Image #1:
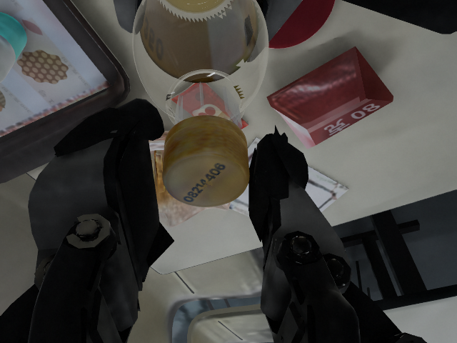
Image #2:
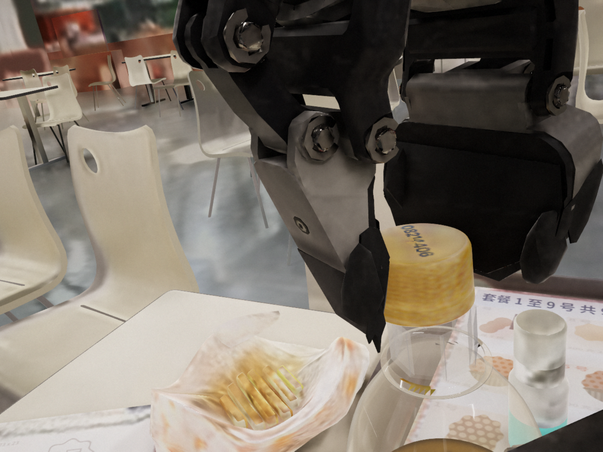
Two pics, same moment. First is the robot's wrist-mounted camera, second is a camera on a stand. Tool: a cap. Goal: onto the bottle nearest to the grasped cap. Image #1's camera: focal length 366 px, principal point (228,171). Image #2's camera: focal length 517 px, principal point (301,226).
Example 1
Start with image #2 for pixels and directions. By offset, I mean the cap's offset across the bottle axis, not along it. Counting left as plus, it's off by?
3.0 mm
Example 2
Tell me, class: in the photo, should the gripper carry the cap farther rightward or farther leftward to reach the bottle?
It should carry it farther rightward.
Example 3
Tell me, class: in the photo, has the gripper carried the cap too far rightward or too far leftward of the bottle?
It has carried it too far leftward.
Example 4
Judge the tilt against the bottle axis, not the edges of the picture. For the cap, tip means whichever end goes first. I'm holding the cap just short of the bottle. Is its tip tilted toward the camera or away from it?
Toward the camera.
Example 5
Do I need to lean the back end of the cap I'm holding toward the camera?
Yes.
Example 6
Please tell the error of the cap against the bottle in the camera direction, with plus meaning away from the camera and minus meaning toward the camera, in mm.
+4.2 mm
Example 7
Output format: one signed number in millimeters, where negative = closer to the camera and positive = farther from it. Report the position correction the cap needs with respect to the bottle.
-4.2
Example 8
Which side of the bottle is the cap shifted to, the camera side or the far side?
The far side, 4.2 mm.
